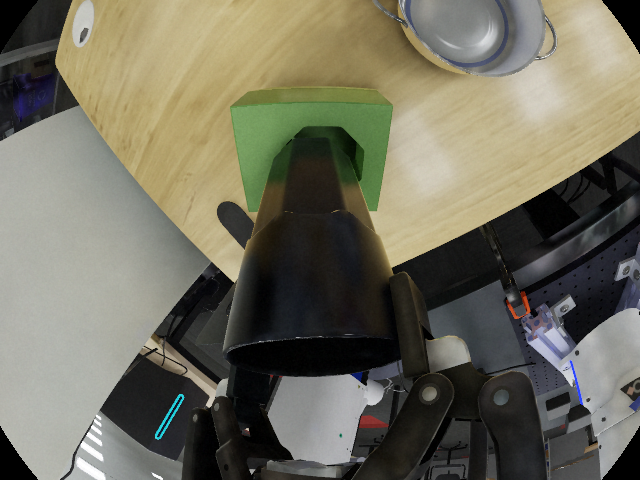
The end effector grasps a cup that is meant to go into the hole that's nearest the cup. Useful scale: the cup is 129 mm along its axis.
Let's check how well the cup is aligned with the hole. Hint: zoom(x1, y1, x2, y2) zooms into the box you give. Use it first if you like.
zoom(90, 20, 480, 410)
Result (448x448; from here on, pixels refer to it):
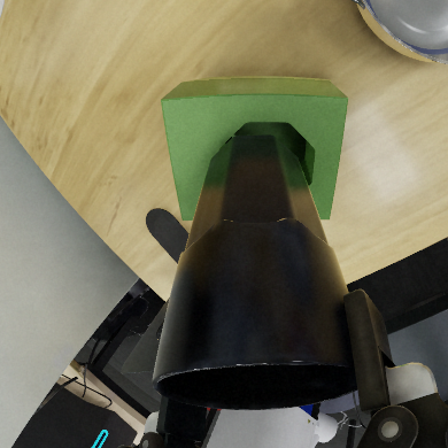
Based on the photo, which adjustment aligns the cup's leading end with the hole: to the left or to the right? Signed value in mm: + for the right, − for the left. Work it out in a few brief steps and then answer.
Leading end at (254, 171), hole at (266, 166)
Gap along the axis ≈ 4.5 mm
Pushed straight in, it lands at (254, 167)
Its miss has a component of 12.6 px to the left
Scale that way ≈ 1.59 px/mm
Offset = 12.6 / 1.59 = 7.9 mm
=> +7.9
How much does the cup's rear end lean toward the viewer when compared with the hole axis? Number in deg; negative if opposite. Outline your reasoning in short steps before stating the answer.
If it were straight, the cup would be seen about 28° from end-on
It's seen about 35° from end-on
Its rear end leans 35 - 28 = 7° away from the viewer, so its leading end points toward the viewer
=> -7
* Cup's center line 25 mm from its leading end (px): (255, 196)
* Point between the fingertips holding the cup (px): (264, 319)
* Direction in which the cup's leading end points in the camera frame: [-0.05, -0.78, 0.63]
